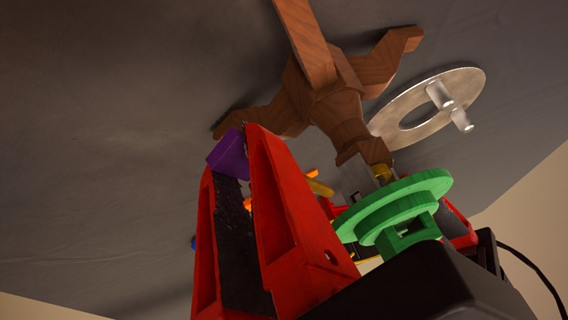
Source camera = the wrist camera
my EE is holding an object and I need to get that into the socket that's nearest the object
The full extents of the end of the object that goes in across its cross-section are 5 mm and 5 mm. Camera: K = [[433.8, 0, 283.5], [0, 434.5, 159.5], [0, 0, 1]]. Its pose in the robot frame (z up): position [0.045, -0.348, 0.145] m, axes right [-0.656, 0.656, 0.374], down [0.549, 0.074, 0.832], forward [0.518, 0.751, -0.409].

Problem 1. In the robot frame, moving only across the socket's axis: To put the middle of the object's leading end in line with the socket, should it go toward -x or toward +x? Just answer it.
+x

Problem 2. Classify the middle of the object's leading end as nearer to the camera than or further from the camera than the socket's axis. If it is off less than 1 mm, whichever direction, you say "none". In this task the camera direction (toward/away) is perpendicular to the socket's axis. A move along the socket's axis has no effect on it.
none

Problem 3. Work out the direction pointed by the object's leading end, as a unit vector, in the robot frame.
[0.14, 0.98, 0.14]

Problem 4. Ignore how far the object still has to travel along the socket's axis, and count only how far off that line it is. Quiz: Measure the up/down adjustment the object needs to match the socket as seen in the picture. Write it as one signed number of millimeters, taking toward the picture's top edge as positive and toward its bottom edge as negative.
-2.4 mm

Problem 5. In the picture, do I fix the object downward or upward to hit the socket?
Fix it downward in the picture.

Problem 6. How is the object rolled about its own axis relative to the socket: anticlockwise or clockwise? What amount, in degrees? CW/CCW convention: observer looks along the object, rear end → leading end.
Hard to tell from this view: probably between 7 degrees clockwise and 22 degrees anticlockwise. I'd look again from closer, or from another side.

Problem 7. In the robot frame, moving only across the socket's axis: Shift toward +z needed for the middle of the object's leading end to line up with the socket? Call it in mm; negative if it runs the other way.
+1.8

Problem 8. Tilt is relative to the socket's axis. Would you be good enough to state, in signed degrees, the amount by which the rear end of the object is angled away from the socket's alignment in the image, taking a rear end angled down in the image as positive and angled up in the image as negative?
-11°

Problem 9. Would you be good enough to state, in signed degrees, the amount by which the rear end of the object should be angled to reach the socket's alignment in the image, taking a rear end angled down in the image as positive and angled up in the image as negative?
+11°

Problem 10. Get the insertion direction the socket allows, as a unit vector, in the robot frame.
[0.00, 1.00, 0.00]

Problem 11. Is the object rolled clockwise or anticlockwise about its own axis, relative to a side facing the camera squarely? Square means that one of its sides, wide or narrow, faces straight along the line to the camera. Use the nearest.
Clockwise

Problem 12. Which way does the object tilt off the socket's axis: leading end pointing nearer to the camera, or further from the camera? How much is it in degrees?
3 degrees further

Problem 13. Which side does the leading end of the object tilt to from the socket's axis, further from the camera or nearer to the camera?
Further

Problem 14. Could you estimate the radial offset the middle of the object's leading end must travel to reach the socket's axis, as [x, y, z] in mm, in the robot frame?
[1.7, 0.0, 1.8]

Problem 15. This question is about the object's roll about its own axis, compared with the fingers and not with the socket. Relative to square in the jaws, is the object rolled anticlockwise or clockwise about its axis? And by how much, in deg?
Unclear from this view: probably between 8 degrees anticlockwise and 37 degrees anticlockwise. I'd look again from closer, or from another side.

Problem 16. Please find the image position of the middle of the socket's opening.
(355, 197)

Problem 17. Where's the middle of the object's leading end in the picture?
(330, 192)

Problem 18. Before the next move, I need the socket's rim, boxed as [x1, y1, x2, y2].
[349, 190, 362, 205]

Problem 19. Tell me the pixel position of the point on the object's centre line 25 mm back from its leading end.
(300, 180)

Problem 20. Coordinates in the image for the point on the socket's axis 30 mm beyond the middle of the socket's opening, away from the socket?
(322, 197)

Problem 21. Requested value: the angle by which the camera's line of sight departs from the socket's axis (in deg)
32

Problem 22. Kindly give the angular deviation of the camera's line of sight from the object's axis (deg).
34

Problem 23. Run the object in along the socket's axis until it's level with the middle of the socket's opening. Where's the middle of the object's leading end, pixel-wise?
(356, 193)
